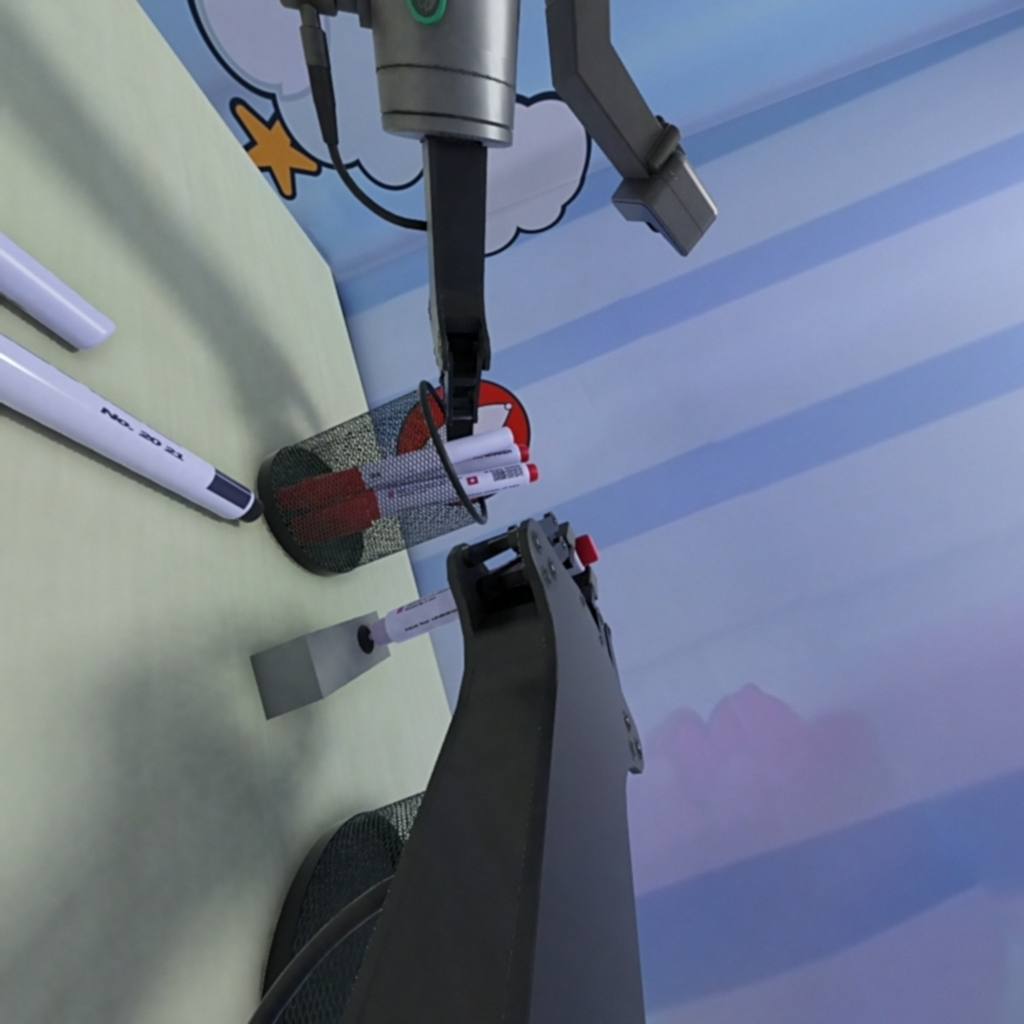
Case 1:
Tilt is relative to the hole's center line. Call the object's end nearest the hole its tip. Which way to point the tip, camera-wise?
Toward the camera.
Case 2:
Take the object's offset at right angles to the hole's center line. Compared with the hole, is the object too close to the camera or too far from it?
Too far
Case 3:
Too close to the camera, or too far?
Too far.
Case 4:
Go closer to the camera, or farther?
Closer.
